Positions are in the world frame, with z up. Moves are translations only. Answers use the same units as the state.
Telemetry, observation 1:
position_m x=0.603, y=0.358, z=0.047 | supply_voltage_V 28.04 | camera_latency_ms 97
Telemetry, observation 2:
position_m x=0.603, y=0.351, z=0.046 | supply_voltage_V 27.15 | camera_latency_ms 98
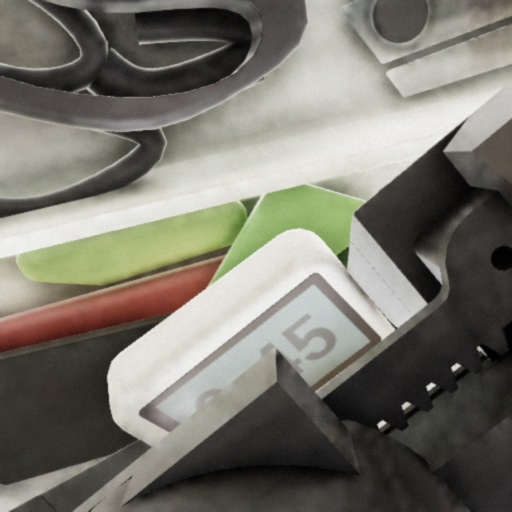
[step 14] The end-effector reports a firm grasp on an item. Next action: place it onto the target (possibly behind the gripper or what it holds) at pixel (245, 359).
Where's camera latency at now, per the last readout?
98 ms

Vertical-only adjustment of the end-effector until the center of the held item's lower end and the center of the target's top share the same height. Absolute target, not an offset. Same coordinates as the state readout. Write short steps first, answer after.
Now at x=0.603, y=0.351, z=0.046
Move by x=0.000, y=0.000, z=-0.020
x: 0.603 + 0.000 = 0.603
y: 0.351 + 0.000 = 0.351
z: 0.046 - 0.020 = 0.026
Final answer: x=0.603, y=0.351, z=0.026

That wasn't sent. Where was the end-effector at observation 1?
x=0.603, y=0.358, z=0.047

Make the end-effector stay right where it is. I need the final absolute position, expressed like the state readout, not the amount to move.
x=0.603, y=0.351, z=0.046
